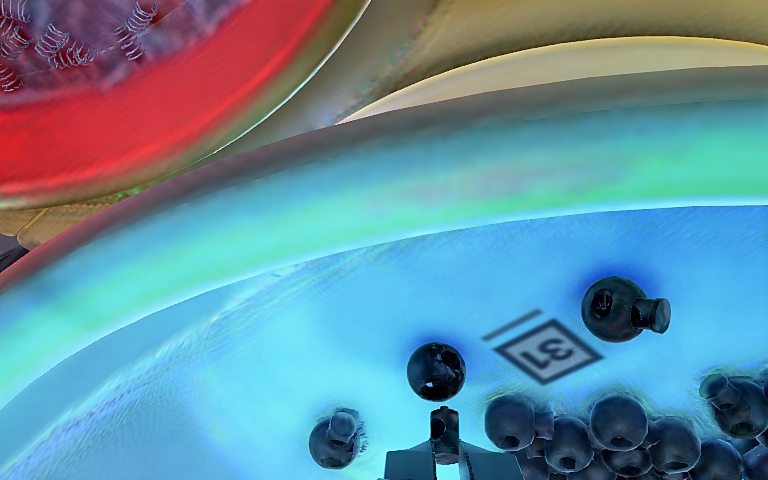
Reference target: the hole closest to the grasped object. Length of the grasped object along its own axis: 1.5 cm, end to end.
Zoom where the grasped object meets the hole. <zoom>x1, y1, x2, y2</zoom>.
<zoom>370, 350, 490, 470</zoom>
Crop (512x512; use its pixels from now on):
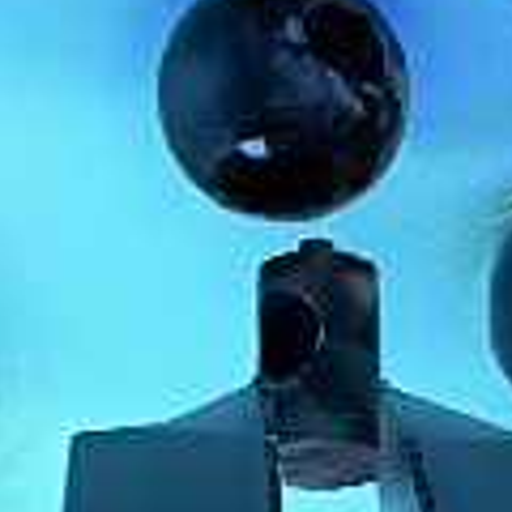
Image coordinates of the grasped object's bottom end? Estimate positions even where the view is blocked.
[316, 244]
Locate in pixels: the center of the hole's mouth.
[280, 176]
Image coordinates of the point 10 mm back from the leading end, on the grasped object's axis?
[319, 386]
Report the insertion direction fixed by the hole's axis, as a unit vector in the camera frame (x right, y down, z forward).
[0.07, -0.71, 0.70]
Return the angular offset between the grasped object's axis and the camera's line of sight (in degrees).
66
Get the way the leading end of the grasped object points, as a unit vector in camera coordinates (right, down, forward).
[0.03, -0.81, 0.58]
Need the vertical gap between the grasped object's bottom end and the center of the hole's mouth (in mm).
7.5
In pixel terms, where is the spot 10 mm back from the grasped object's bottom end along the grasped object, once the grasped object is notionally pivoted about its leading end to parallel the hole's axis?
[314, 375]
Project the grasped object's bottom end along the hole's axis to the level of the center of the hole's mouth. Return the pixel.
[318, 151]
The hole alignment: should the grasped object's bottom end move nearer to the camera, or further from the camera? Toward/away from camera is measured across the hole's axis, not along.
further
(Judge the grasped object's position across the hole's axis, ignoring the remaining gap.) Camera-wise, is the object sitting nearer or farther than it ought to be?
nearer
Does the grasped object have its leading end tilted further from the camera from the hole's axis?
no
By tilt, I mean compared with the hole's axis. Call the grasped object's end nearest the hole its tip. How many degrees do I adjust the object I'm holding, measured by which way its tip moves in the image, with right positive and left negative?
2°
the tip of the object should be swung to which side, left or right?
right
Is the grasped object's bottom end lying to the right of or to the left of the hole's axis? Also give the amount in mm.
2.6 mm right
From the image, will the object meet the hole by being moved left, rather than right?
Yes
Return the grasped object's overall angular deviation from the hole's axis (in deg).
9
